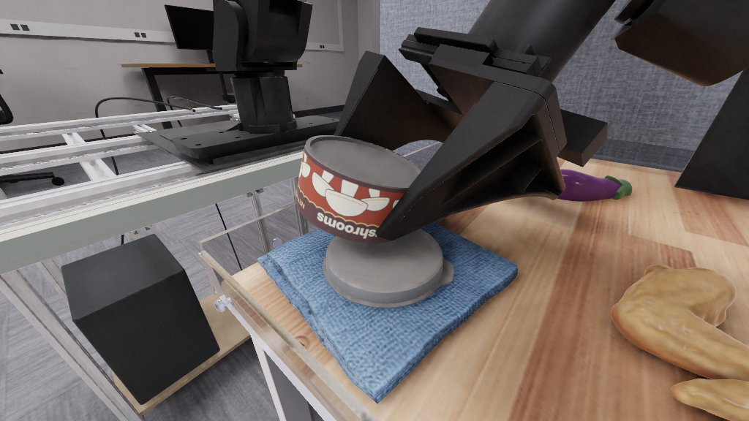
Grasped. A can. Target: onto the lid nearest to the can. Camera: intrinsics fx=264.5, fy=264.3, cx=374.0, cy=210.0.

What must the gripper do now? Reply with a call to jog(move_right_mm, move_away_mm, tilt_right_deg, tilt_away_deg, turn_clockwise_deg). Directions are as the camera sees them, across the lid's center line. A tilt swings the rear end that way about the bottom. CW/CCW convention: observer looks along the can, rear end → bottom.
jog(16.6, -18.7, -17, 0, 0)
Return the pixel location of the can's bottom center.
(353, 207)
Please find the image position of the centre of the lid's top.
(384, 248)
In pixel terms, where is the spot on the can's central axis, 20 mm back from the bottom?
(363, 176)
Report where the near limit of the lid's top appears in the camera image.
(388, 292)
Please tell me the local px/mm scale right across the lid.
1.8
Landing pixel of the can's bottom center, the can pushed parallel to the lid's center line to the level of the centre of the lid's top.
(354, 230)
